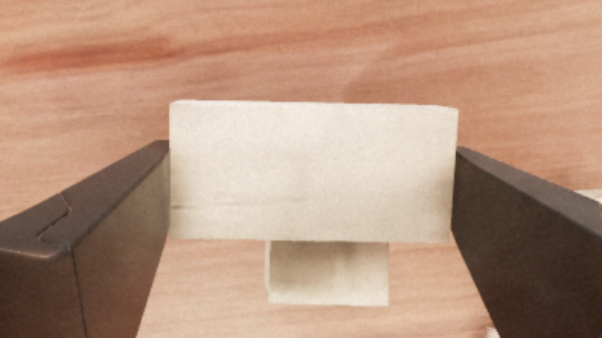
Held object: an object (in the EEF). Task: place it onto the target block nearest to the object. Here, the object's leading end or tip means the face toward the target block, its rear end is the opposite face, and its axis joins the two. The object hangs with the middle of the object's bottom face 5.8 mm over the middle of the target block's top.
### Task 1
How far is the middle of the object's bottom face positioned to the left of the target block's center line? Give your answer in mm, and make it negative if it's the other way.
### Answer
6.3

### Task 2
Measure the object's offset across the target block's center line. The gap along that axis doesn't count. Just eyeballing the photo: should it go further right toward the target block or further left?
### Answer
It should go further right.

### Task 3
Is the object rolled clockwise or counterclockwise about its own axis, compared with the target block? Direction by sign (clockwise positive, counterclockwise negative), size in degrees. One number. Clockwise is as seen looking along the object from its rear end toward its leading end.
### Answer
-0.1

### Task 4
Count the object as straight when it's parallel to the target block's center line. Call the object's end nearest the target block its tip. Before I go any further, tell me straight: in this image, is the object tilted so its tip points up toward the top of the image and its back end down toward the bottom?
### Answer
Yes

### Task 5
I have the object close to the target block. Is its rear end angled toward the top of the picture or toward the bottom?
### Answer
Bottom

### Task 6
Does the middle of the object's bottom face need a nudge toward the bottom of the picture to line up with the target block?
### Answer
Yes
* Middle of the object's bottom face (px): x=305, y=163
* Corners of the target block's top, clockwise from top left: x=269, y=182, x=389, y=185, x=391, y=308, x=267, y=306
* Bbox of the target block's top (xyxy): [267, 182, 391, 308]
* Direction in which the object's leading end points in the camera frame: [-0.01, -0.12, 0.99]
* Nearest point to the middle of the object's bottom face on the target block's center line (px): x=333, y=247
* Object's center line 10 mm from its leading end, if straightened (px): x=311, y=160
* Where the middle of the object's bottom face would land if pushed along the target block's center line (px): x=303, y=164
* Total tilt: 13.7°
